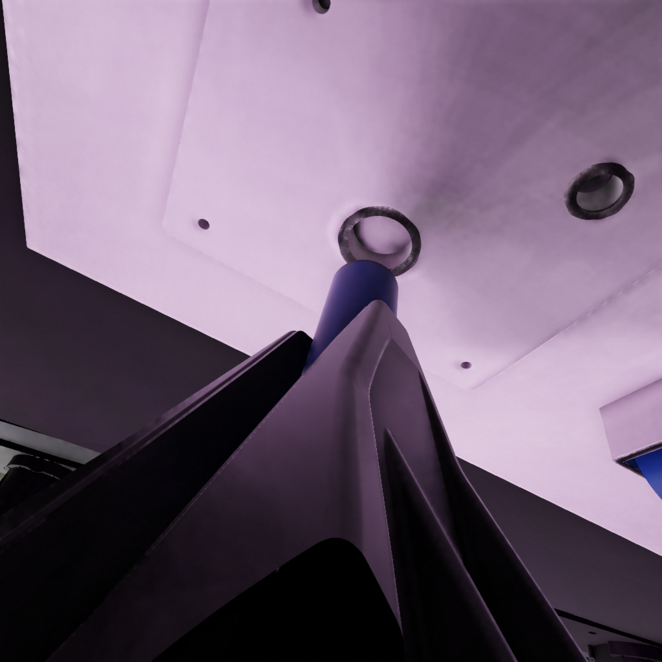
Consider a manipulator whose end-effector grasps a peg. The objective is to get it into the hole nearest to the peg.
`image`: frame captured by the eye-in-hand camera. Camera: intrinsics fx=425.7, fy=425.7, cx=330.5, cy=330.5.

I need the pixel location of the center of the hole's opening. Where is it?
[379, 245]
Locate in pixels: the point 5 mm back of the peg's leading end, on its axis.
[362, 300]
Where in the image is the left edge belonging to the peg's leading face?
[331, 281]
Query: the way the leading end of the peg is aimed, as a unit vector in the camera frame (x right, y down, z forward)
[0.16, -0.58, 0.80]
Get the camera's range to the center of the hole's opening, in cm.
11.4 cm
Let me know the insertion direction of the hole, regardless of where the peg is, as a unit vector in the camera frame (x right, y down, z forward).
[0.22, -0.70, 0.68]
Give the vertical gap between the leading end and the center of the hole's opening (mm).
18.0 mm
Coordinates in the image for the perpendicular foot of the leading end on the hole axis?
[368, 288]
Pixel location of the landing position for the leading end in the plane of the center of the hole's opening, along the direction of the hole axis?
[375, 245]
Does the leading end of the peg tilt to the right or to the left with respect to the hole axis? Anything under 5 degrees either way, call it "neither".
neither
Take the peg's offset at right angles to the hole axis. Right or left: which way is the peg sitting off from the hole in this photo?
left
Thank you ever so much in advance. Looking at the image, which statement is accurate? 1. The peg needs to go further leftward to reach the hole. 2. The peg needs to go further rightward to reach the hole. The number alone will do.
2
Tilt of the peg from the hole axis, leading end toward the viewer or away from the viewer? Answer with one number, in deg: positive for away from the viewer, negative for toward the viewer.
10.1
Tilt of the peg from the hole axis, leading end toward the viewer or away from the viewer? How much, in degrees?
away, 10.1 degrees
